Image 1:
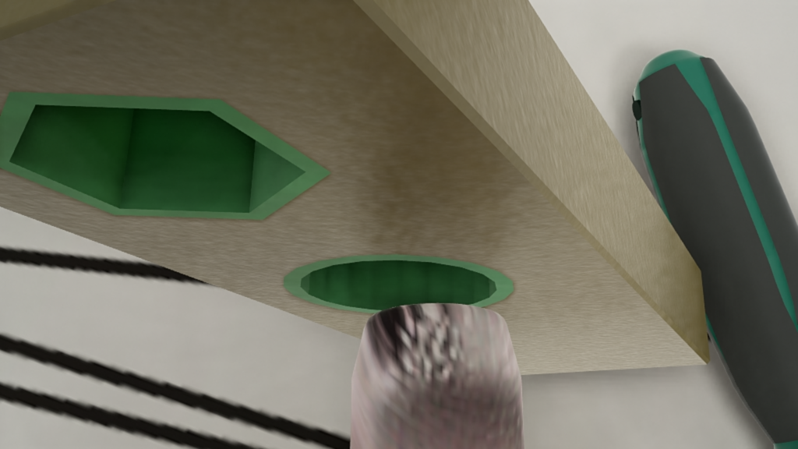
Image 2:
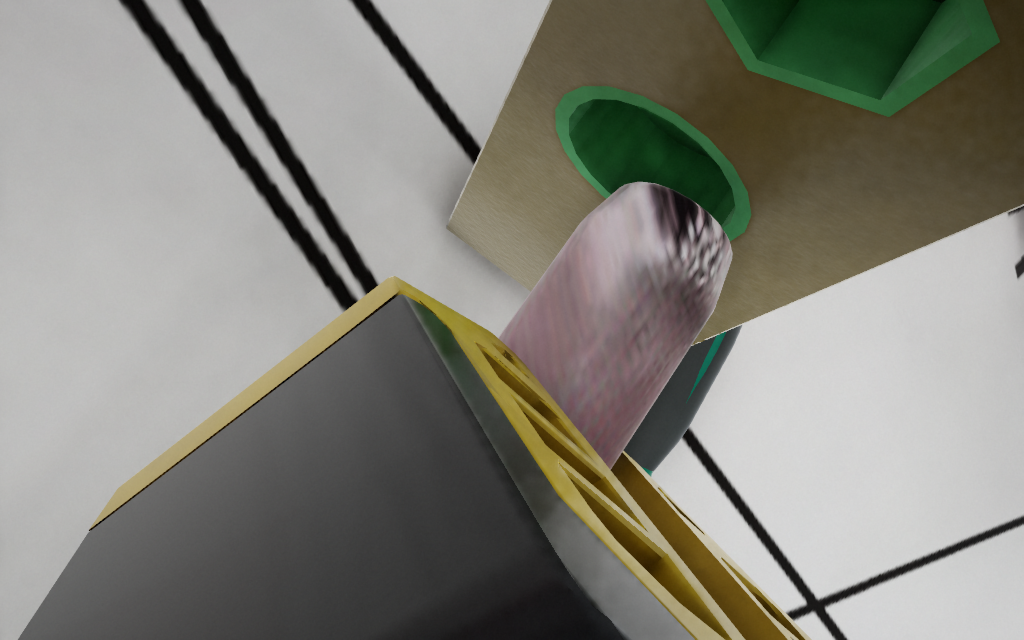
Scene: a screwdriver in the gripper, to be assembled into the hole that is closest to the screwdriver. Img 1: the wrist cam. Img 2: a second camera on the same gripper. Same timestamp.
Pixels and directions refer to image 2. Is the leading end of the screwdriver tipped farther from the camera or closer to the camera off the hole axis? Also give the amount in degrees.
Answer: Closer, 2 deg
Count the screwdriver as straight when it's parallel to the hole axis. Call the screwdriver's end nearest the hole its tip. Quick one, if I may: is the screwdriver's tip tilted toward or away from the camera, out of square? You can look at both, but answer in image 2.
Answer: Toward
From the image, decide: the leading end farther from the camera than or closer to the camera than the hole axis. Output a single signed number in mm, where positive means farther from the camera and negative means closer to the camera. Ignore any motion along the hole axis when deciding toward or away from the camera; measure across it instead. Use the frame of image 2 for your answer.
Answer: -1.8
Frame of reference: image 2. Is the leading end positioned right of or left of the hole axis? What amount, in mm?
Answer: Right, 6.5 mm
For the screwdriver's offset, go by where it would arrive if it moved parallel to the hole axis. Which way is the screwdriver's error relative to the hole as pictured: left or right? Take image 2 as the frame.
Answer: Right
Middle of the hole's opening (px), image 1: (398, 288)
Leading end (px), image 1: (435, 308)
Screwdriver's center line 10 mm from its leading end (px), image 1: (436, 395)
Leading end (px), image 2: (680, 215)
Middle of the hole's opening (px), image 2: (648, 169)
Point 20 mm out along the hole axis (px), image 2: (561, 292)
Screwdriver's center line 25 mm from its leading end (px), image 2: (569, 379)
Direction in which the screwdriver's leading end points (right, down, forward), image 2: [0.56, -0.79, 0.25]
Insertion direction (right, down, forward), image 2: [0.56, -0.78, 0.27]
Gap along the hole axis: 3.7 mm
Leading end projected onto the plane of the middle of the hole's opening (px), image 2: (696, 193)
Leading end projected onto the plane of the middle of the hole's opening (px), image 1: (435, 278)
